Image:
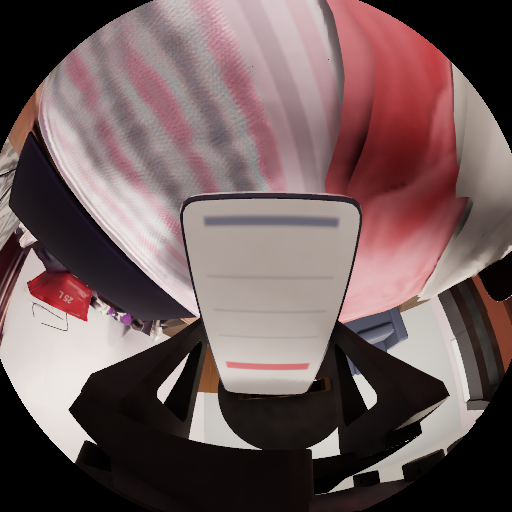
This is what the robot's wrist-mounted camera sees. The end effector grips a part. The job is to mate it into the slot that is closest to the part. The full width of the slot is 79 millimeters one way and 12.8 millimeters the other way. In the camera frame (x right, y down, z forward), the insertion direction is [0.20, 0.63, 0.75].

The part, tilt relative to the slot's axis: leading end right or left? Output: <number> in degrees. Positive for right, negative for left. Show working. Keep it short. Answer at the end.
Leading end at [266, 390]
50 mm back along its center line: [267, 364]
If it were straight, that would be at [254, 391]
The difference has a component of 11.9 px right
At about 1.45 px/mm, that's 11.9 / 1.45 = 8.2 mm
Its rear end leans asin(8.2 / 50) = 9° that way, so its leading end points left
Answer: -9
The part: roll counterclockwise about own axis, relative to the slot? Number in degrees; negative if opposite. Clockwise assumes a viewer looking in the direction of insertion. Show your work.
Across its leading end, its midline runs from [228, 388] to [303, 390]
Matched to the slot, that would run from [228, 390] to [303, 388]
So it's rolled about 4° clockwise
Answer: -4
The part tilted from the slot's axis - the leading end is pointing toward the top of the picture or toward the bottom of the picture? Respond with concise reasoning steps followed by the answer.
Leading end at [266, 390]
50 mm back along its center line: [267, 364]
If it were straight, that would be at [254, 391]
The difference has a component of 27.4 px toward the top of the picture
At about 1.37 px/mm, that's 27.4 / 1.37 = 20.0 mm
Its rear end leans asin(20.0 / 50) = 24° that way, so its leading end points toward the bottom of the picture
Answer: Down
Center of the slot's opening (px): [283, 390]
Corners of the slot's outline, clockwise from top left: [242, 387], [324, 378], [326, 390], [242, 399]
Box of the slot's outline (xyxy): [242, 378, 326, 399]
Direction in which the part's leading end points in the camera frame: [0.02, 0.90, 0.44]
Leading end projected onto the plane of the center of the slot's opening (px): [267, 390]
